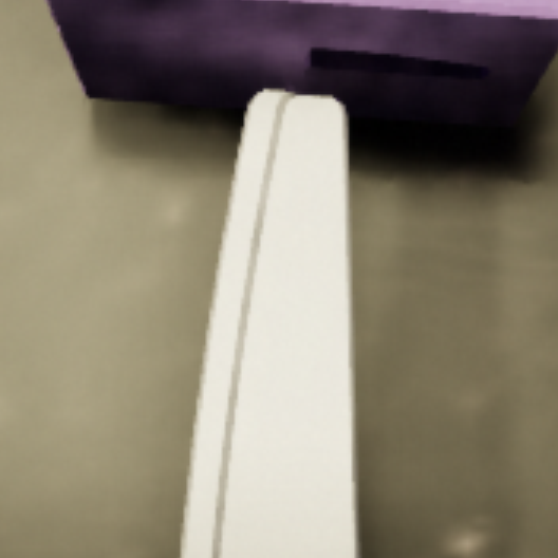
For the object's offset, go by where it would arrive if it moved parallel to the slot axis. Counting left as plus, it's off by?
7 mm
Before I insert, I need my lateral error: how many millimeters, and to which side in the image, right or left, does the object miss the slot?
7 mm, left
